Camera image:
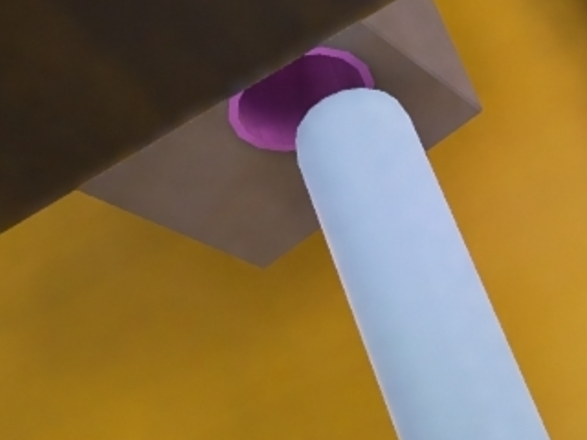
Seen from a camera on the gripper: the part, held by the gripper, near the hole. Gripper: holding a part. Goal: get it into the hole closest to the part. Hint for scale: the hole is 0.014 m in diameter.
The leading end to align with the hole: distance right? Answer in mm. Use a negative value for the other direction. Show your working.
Leading end at x=346, y=120, hole at x=302, y=101
Gap along the axis ≈ 4.3 mm
Pushed straight in, it lands at x=335, y=91
Its miss has a component of 34.9 px right
Scale that way ≈ 9.27 px/mm
Offset = 34.9 / 9.27 = 3.8 mm
So: -3.8
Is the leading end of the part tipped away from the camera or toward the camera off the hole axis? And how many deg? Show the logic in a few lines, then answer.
Leading end at x=346, y=120
30 mm back along its center line: x=443, y=362
If it were straight, that would be at x=434, y=357
The difference has a component of 8.6 px away from the camera
At about 4.73 px/mm, that's 8.6 / 4.73 = 1.8 mm
Its rear end leans asin(1.8 / 30) = 3° that way, so its leading end points toward the camera
So: toward, 3°
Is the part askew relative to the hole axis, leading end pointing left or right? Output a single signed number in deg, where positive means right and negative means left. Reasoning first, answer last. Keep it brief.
Leading end at x=346, y=120
30 mm back along its center line: x=443, y=362
If it were straight, that would be at x=434, y=357
The difference has a component of 7.3 px right
At about 10.65 px/mm, that's 7.3 / 10.65 = 0.7 mm
Its rear end leans asin(0.7 / 30) = 1° that way, so its leading end points left
So: -1
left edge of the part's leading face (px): x=293, y=140
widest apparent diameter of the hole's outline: 130 px
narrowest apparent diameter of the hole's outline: 85 px
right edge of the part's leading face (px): x=399, y=101
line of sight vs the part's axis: 55°
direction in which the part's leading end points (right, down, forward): [-0.36, -0.81, 0.46]
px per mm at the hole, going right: 9.3
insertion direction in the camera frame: [-0.33, -0.79, 0.51]
